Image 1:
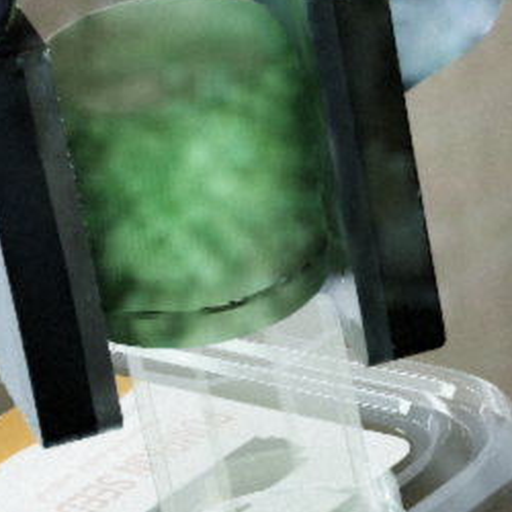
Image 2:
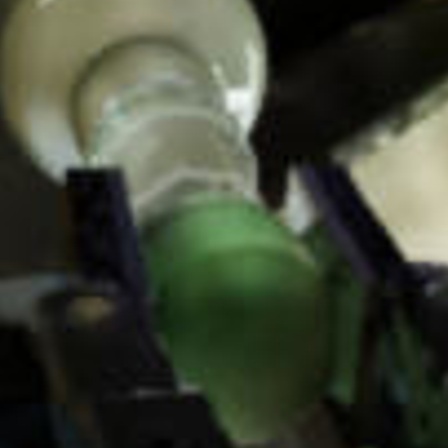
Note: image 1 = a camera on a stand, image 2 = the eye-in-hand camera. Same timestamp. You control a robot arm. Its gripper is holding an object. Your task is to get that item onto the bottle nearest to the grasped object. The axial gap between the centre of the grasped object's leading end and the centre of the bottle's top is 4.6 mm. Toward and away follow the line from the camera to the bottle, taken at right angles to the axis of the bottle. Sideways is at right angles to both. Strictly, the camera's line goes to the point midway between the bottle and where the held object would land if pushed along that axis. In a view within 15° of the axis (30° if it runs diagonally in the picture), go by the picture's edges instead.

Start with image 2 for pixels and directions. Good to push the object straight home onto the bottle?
No. Swing the object's rear end 7.9° away from the camera, pivoting on its leading end. Shift the object 0.0047 m toward the camera. Then push it straight on.

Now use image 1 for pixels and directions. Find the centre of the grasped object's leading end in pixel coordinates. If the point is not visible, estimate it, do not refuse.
[196, 275]

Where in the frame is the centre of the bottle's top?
[231, 335]

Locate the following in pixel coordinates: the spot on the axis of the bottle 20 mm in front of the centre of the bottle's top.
[188, 132]

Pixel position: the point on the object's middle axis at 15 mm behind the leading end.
[172, 131]

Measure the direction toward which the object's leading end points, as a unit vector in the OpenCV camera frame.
[0.10, 0.86, 0.50]

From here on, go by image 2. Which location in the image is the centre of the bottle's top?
[195, 237]

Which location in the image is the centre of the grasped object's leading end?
[209, 284]

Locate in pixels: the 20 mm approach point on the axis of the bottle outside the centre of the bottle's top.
[223, 311]

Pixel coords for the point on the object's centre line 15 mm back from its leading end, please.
[228, 327]

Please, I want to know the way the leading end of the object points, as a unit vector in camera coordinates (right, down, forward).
[0.02, -0.17, 0.99]

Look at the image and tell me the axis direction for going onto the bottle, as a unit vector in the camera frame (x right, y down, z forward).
[0.00, -0.31, 0.95]

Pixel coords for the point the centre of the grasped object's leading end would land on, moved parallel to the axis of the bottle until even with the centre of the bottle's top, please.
[203, 267]

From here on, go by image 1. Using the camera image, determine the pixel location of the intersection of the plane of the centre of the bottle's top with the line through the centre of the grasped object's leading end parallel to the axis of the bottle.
[206, 320]

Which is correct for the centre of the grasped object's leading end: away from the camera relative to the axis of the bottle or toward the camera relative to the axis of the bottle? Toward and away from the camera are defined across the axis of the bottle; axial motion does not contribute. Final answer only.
Away

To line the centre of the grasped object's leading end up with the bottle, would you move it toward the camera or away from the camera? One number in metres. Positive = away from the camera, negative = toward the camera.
-0.0043
